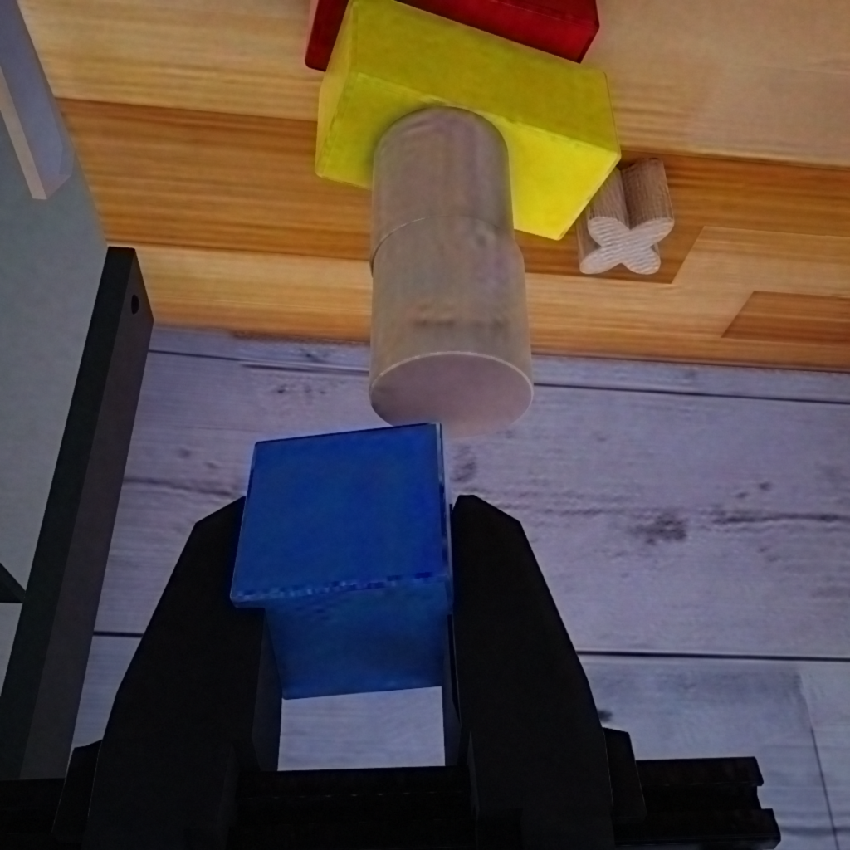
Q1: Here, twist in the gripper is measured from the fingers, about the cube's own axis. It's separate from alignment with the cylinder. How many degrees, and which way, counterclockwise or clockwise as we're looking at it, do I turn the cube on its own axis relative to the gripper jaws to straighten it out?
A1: 8 degrees clockwise
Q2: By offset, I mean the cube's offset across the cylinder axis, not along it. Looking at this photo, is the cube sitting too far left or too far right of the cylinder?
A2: It's sitting too far left.
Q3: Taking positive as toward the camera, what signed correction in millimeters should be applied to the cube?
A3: -0.7 mm
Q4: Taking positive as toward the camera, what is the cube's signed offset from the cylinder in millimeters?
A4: +0.7 mm
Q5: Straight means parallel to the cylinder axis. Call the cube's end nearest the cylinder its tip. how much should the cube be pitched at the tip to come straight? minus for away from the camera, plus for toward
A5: +14°
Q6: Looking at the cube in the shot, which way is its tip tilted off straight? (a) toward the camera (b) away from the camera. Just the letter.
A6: b
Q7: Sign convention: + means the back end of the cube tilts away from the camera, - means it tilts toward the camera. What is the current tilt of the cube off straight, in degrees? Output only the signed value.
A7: -14
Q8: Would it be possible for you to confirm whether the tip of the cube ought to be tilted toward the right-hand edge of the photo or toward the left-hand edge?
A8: It ought to be tilted toward the right-hand edge.
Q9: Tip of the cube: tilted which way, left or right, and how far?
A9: 2° to the left
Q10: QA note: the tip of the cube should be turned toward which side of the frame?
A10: Right
